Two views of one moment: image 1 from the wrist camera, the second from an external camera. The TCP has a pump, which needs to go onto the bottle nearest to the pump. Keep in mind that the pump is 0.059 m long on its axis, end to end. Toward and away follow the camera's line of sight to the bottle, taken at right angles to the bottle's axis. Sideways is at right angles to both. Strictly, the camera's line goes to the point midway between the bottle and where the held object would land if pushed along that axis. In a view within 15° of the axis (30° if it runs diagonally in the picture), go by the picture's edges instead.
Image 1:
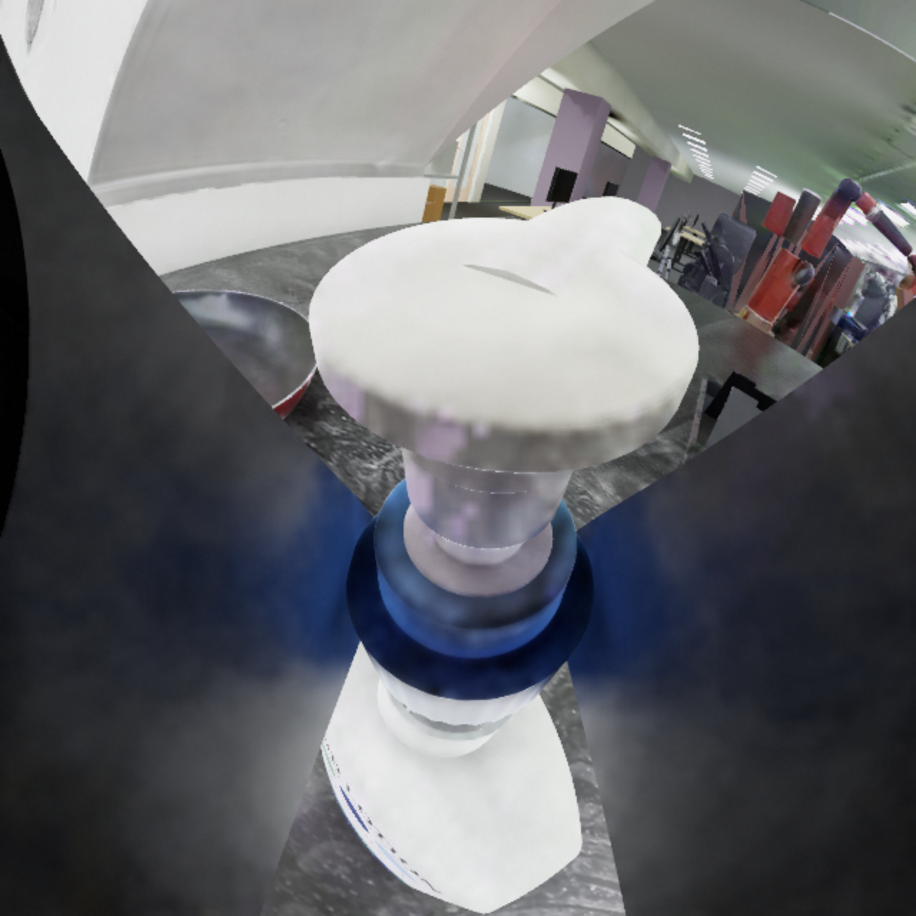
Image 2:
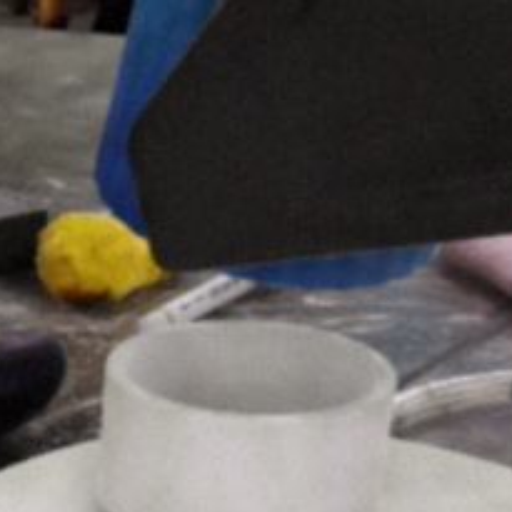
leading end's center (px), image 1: [465, 632]
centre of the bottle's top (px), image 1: [454, 673]
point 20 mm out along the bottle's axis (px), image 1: [483, 622]
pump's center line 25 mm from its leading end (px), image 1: [475, 557]
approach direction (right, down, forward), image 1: [-0.22, 0.75, 0.63]
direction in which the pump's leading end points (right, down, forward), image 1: [-0.03, 0.65, 0.76]
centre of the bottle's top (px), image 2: [248, 365]
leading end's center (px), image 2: [262, 205]
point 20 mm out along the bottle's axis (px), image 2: [270, 150]
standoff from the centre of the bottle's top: 15.7 mm
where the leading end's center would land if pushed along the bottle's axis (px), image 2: [245, 371]
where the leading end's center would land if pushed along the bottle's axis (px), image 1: [445, 671]
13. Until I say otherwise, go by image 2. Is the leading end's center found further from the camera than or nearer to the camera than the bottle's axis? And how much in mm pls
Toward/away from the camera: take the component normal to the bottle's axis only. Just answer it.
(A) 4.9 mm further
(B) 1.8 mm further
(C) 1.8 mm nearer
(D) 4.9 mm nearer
C
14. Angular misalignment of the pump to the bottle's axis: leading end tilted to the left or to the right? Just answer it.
left
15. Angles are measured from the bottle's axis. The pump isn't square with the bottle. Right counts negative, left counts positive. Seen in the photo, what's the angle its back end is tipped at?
-10.2°
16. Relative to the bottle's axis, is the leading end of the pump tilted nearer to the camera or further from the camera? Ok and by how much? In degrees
10.1 degrees further
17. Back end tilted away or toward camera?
toward
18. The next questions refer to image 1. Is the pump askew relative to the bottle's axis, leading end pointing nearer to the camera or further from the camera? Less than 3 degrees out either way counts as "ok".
further
